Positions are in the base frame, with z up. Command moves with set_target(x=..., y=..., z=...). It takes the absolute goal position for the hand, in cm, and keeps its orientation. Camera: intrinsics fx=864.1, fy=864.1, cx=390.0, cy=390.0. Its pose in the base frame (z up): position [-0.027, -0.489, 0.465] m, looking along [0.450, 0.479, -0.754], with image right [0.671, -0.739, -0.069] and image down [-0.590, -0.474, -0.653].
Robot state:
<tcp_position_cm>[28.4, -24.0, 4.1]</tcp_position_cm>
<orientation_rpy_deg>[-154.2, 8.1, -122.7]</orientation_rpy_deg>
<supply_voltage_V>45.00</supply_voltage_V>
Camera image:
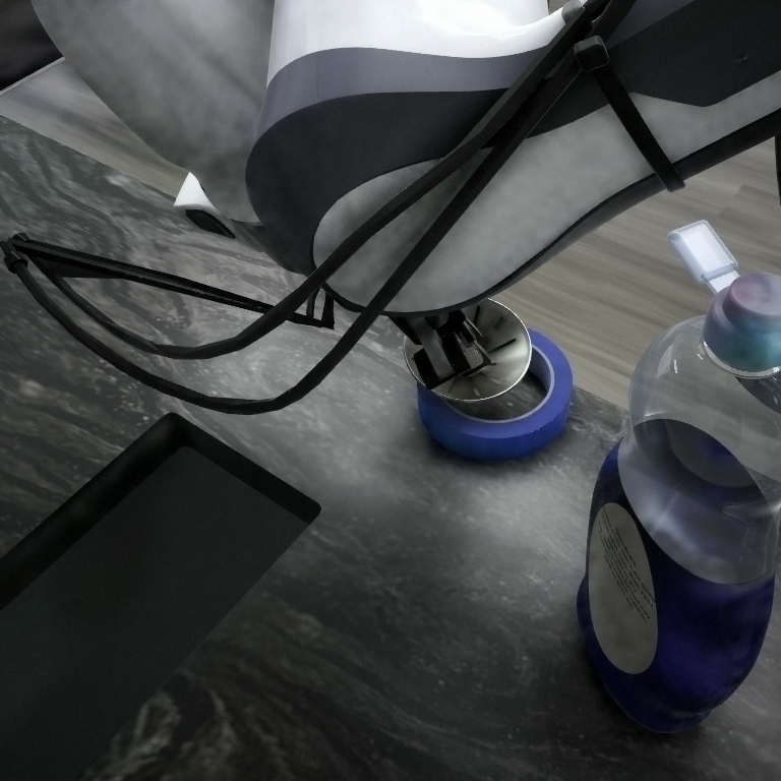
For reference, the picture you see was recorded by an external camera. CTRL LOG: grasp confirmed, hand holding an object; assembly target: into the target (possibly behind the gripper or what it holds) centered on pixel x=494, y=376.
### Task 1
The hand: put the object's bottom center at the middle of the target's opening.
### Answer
set_target(x=29.1, y=-25.8, z=3.1)
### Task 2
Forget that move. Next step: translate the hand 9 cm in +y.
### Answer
set_target(x=28.4, y=-15.0, z=4.1)
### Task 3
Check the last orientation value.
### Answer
[-154.2, 8.1, -122.7]
